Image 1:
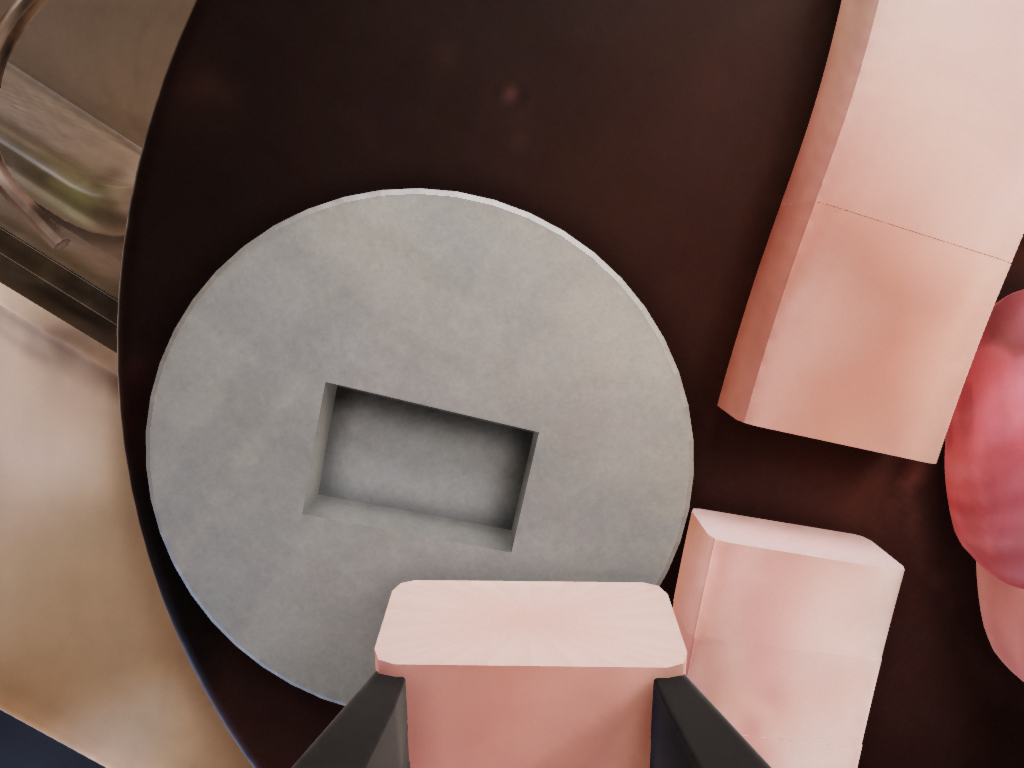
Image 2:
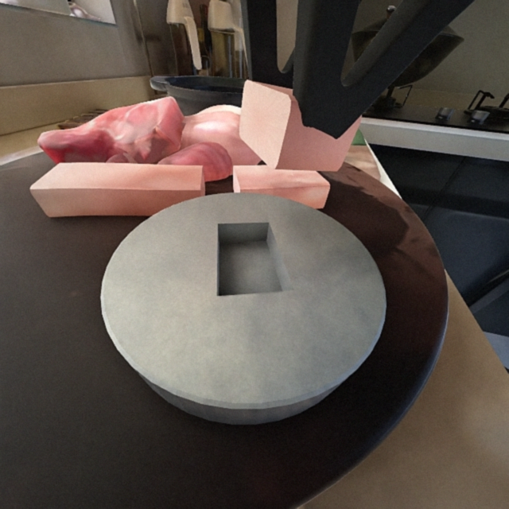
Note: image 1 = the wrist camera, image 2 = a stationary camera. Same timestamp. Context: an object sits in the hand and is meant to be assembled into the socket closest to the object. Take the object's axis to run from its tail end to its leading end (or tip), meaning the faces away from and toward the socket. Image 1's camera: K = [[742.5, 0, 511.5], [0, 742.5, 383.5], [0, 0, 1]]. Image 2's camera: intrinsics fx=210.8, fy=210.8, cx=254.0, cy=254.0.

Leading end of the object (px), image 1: [530, 651]
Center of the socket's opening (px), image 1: [419, 471]
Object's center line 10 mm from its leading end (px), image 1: [530, 697]
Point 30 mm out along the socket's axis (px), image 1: [393, 531]
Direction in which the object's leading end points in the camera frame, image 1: [0.01, -0.29, 0.96]
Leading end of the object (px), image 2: [282, 153]
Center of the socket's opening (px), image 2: [249, 252]
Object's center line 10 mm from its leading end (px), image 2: [289, 123]
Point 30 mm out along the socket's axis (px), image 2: [253, 178]
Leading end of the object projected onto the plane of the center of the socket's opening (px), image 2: [272, 218]
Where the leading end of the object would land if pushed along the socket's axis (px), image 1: [526, 568]

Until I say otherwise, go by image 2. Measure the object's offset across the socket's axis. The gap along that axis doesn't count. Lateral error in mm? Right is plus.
8.6 mm

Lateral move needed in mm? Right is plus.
-8.6 mm

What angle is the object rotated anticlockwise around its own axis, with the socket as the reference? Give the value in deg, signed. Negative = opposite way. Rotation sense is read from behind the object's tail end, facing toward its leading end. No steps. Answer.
13

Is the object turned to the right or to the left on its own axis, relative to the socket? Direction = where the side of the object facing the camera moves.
Right

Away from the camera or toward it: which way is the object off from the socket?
away

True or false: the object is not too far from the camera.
False

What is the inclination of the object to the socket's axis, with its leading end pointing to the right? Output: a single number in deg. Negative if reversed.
-6

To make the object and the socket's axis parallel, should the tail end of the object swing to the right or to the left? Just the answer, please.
Left

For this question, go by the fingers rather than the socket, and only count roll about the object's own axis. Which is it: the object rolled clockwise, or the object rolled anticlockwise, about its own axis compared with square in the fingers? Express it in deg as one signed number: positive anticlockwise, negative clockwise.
1

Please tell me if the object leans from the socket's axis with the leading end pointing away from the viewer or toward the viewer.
Toward

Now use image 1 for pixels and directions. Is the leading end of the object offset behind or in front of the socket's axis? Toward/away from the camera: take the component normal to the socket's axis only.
Behind

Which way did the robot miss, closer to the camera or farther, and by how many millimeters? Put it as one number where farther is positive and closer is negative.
+15.9 mm
